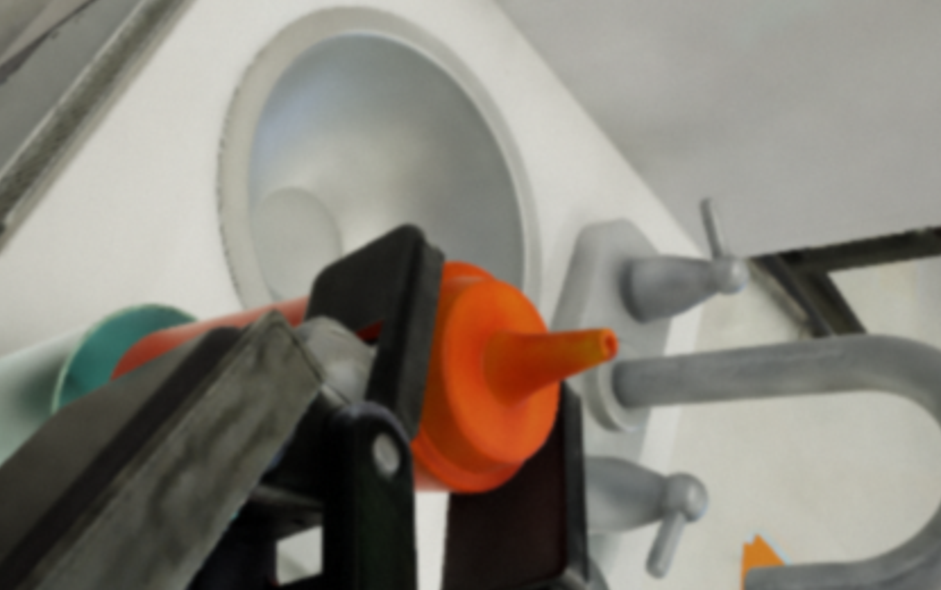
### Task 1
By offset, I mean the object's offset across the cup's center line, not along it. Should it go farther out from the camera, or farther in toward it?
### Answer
Farther in toward the camera, 2.0 mm.
